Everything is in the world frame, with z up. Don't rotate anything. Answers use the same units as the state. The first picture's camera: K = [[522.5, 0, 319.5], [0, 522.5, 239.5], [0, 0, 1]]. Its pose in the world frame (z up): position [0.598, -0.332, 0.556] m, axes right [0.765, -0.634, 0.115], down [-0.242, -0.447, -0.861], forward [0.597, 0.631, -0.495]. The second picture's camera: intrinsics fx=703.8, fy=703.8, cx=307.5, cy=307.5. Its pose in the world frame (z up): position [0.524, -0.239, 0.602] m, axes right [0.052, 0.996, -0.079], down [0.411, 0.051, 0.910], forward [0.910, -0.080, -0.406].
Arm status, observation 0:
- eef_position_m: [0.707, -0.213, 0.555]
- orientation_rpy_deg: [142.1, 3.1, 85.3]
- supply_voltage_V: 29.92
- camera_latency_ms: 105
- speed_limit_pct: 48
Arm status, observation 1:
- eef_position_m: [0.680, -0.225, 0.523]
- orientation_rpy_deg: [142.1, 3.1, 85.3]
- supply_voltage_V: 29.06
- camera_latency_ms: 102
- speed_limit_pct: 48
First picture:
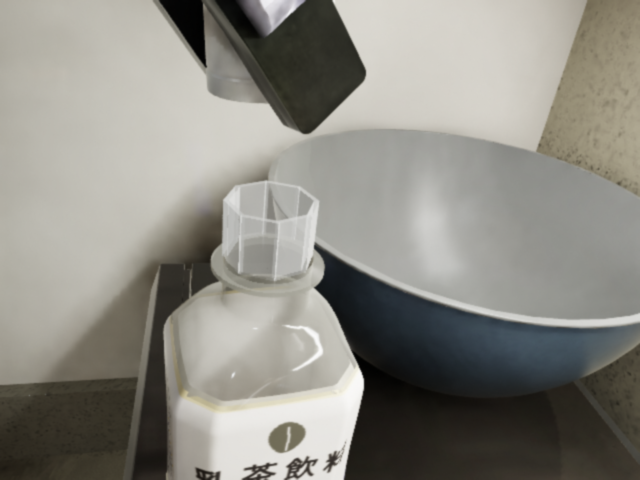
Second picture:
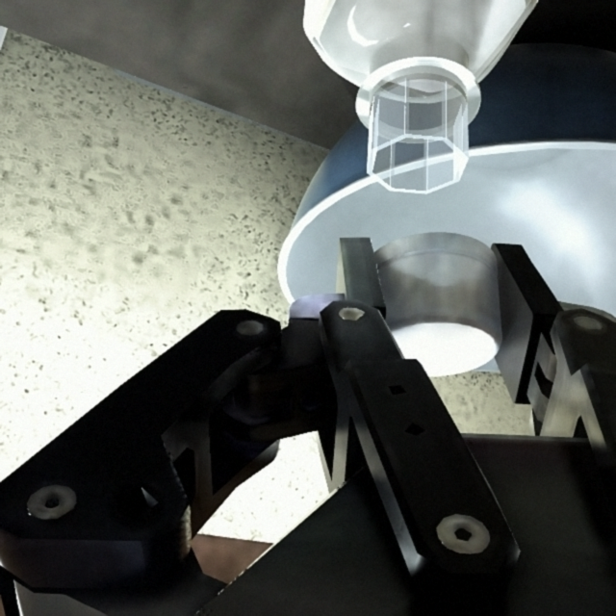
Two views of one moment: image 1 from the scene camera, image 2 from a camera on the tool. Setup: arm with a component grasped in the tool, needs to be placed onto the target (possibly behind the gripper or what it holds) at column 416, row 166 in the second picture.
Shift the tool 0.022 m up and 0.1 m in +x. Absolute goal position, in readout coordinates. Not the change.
[0.780, -0.225, 0.545]
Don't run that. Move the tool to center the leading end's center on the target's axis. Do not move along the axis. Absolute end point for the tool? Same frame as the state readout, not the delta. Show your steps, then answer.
Now at [0.680, -0.225, 0.523]
Move by [0.000, -0.004, 0.000]
x: 0.680 + 0.000 = 0.680
y: -0.225 - 0.004 = -0.229
z: 0.523 + 0.000 = 0.523
Final answer: [0.680, -0.229, 0.523]
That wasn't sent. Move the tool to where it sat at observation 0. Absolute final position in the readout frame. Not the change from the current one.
[0.707, -0.213, 0.555]
